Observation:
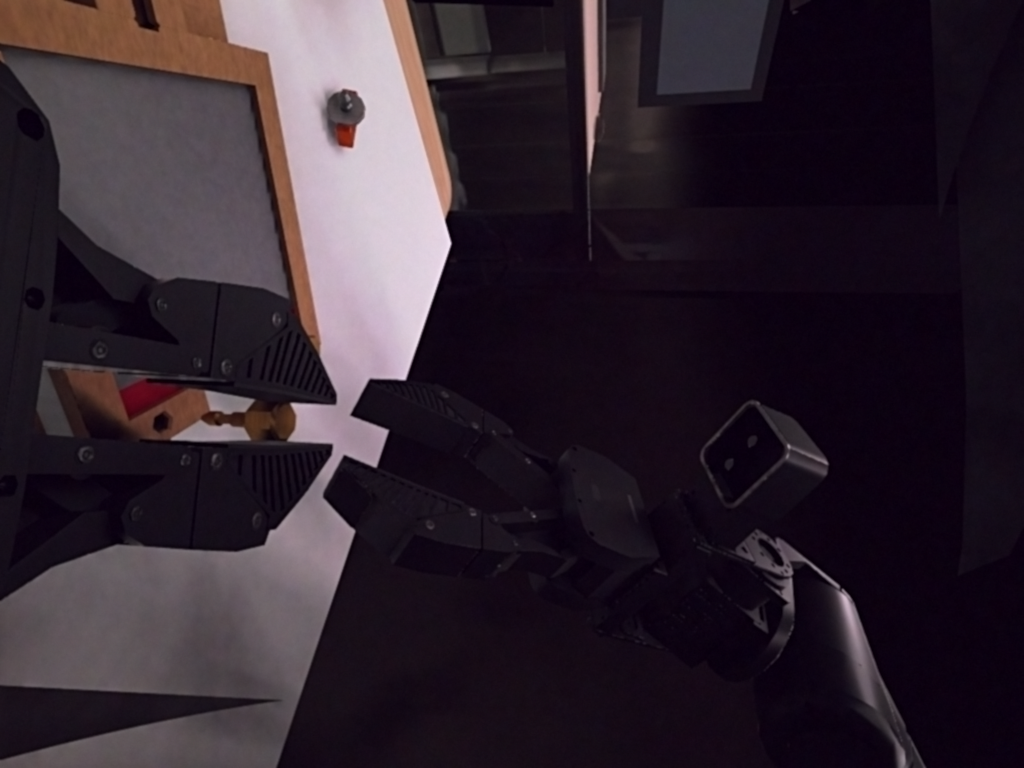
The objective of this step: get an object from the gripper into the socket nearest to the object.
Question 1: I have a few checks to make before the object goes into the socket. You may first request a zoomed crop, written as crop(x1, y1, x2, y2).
crop(110, 310, 300, 500)
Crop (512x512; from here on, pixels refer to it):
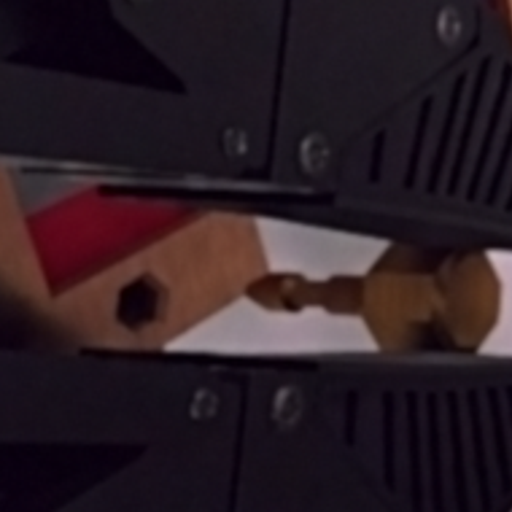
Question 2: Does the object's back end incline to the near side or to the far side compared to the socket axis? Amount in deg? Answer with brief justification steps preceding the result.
Leading end at (250, 290)
30 mm back along its center line: (432, 299)
If it were straight, that would be at (434, 303)
The difference has a component of 2.1 px to the near side
At about 4.46 px/mm, that's 2.1 / 4.46 = 0.5 mm
Its back end leans asin(0.5 / 30) = 1° that way, so its leading end points to the far side
Answer: Near side, 1°
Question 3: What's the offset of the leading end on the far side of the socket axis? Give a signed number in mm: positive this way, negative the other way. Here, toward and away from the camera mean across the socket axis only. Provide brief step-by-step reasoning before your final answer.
Leading end at (250, 290), socket at (143, 305)
Gap along the axis ≈ 13.5 mm
Pushed straight in, it lands at (170, 285)
Its miss has a component of 24.3 px to the far side
Scale that way ≈ 5.58 px/mm
Offset = 24.3 / 5.58 = 4.4 mm
Answer: 4.4
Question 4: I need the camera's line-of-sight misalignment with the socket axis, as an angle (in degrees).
46°
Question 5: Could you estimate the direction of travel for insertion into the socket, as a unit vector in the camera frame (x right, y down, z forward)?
[-0.98, -0.05, 0.20]
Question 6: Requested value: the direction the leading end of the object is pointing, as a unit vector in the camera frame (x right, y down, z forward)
[-0.98, -0.03, 0.21]
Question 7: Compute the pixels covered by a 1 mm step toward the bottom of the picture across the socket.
7.0
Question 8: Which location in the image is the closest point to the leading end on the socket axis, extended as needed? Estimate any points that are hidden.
(224, 311)
